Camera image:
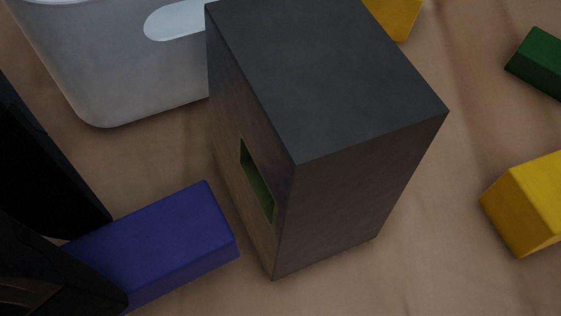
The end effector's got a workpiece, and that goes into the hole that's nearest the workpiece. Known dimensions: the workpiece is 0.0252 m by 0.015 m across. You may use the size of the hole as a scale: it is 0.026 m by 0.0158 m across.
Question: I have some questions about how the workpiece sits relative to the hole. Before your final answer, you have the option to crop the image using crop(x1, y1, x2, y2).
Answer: crop(40, 26, 330, 316)
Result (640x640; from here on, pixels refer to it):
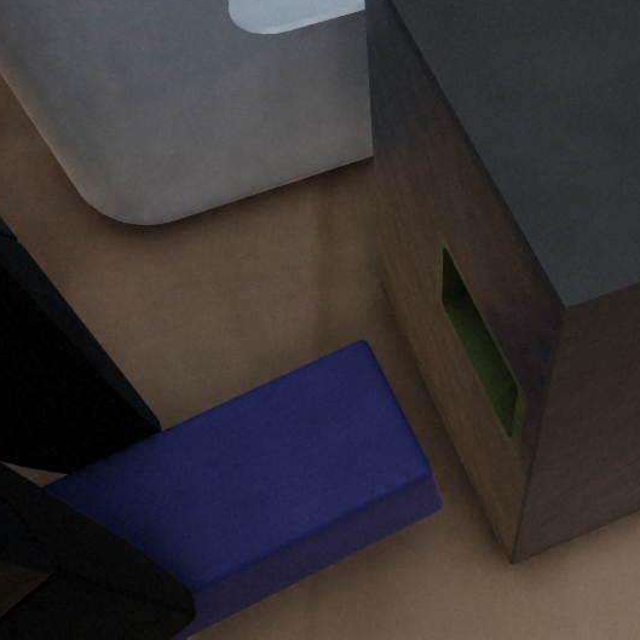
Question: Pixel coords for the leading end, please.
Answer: (406, 421)
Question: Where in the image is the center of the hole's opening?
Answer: (477, 342)
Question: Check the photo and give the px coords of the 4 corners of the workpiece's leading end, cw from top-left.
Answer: (364, 333), (433, 470), (447, 509), (382, 380)
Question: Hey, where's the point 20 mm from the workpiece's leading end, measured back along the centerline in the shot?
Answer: (282, 481)
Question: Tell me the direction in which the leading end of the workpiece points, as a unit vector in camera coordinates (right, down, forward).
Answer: [0.89, -0.42, 0.20]
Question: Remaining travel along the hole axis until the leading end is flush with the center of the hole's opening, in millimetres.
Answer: 12 mm
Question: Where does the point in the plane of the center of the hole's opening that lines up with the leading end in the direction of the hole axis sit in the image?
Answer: (479, 394)
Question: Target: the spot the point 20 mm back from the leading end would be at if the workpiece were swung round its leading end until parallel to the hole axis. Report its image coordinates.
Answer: (277, 469)
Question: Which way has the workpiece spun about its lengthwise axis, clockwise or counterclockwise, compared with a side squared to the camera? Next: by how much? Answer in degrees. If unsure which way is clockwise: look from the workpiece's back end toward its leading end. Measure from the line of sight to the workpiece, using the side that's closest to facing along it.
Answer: Counterclockwise, 27°
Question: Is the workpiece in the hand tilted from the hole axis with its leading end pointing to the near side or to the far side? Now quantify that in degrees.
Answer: Near side, 6°
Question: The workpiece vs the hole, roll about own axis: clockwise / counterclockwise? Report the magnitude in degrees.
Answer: Counterclockwise, 3°
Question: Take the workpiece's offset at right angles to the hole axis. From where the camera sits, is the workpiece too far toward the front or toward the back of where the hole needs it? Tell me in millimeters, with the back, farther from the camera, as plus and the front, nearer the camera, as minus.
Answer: +10 mm
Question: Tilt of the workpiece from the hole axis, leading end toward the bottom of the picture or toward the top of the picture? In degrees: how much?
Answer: Up, 6°
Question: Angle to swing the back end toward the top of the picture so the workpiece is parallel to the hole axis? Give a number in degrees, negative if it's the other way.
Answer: 6
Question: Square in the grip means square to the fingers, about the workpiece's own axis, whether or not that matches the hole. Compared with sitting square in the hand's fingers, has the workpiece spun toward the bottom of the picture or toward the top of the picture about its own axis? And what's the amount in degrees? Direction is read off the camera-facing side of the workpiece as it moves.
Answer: Down, 9°
